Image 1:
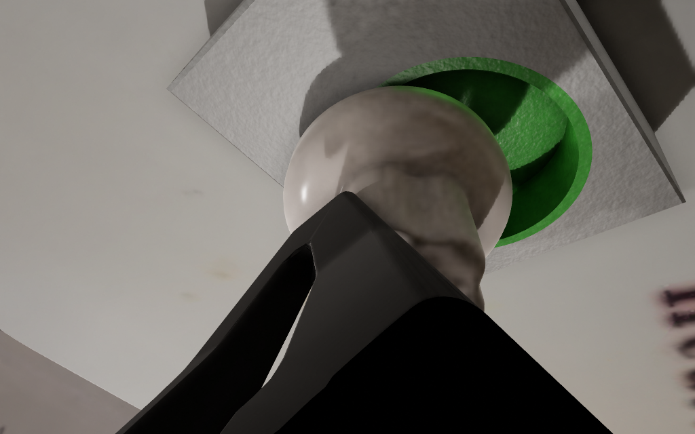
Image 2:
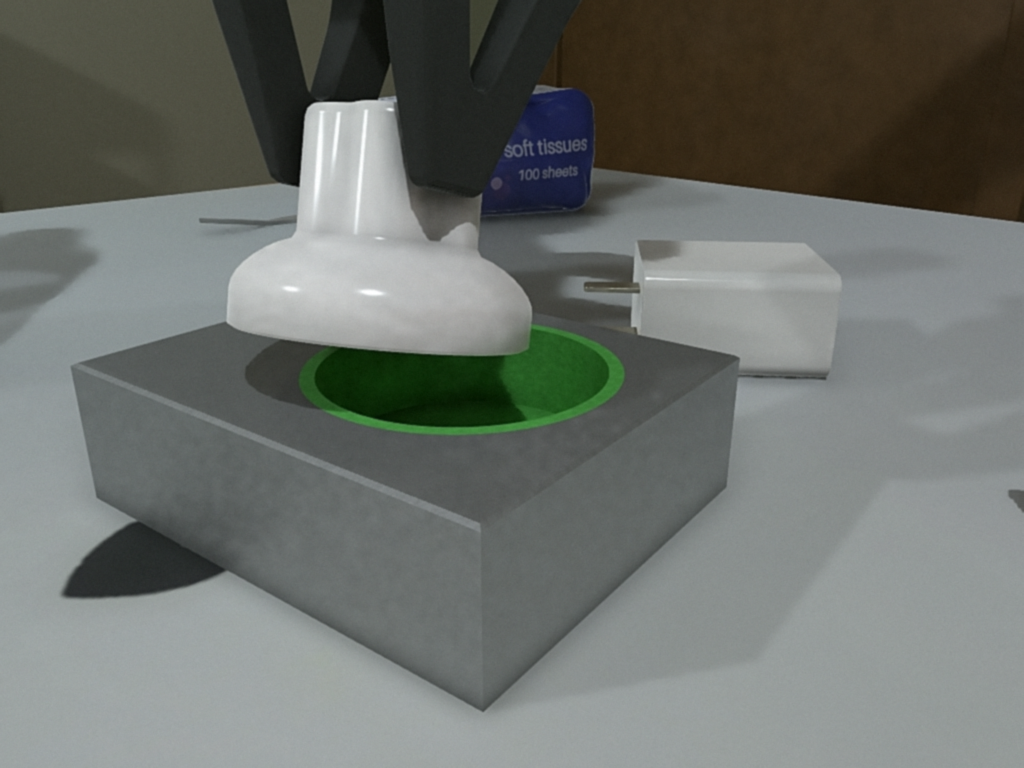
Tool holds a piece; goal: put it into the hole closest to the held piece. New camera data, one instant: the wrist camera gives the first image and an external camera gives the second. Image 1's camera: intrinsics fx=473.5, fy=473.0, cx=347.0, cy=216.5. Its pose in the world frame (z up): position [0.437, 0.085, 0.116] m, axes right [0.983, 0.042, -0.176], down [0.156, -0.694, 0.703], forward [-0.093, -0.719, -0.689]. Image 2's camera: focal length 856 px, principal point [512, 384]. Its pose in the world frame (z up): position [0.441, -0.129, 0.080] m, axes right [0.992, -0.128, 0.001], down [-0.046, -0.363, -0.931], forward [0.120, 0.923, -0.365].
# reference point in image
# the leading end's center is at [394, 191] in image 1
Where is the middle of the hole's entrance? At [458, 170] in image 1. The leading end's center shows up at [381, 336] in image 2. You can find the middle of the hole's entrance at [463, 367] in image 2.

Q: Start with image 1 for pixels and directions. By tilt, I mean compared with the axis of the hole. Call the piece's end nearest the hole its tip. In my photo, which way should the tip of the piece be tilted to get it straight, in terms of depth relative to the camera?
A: Toward the camera

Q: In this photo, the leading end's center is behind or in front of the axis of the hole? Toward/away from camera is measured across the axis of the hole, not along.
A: Behind

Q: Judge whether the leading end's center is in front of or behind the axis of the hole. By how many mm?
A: Behind, 2 mm

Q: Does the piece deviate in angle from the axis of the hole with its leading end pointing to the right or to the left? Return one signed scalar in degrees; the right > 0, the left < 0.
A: -9

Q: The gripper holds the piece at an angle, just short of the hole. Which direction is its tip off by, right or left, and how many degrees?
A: Left, 9 degrees

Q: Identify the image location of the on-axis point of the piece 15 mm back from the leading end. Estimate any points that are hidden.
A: [398, 227]

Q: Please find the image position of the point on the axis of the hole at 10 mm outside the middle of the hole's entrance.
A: [457, 199]

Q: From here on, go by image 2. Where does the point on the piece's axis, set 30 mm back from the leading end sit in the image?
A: [396, 155]

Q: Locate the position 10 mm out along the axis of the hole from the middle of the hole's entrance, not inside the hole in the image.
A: [462, 313]

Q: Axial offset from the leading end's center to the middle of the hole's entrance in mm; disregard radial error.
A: 7 mm

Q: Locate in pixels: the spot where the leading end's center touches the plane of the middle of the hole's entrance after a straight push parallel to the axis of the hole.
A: [383, 376]

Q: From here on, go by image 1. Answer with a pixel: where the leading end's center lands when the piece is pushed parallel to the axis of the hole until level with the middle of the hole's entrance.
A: [397, 171]
